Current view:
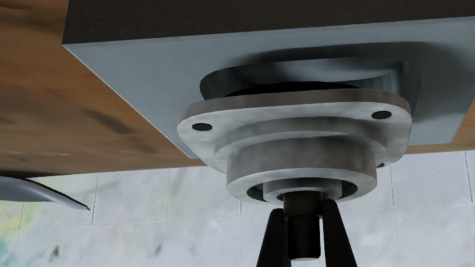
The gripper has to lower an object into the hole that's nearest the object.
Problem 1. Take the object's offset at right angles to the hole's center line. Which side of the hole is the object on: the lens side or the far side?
the lens side
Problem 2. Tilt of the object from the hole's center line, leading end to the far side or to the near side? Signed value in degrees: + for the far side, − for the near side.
0.6
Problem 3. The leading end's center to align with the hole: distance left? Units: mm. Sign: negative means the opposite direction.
-4.2
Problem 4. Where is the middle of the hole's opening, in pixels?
x=315, y=106
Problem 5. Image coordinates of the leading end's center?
x=300, y=122
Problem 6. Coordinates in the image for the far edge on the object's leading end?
x=302, y=152
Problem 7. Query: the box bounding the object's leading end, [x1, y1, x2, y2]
[201, 81, 396, 152]
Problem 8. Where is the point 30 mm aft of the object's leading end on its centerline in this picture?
x=303, y=236
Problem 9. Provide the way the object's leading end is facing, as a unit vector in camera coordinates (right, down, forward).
[-0.05, -0.93, 0.38]
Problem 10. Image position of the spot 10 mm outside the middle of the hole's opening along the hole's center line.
x=316, y=139
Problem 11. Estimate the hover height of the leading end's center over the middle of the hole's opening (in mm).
7.5 mm
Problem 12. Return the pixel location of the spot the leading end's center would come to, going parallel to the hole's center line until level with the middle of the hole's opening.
x=300, y=97
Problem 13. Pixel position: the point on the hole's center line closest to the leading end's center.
x=316, y=131
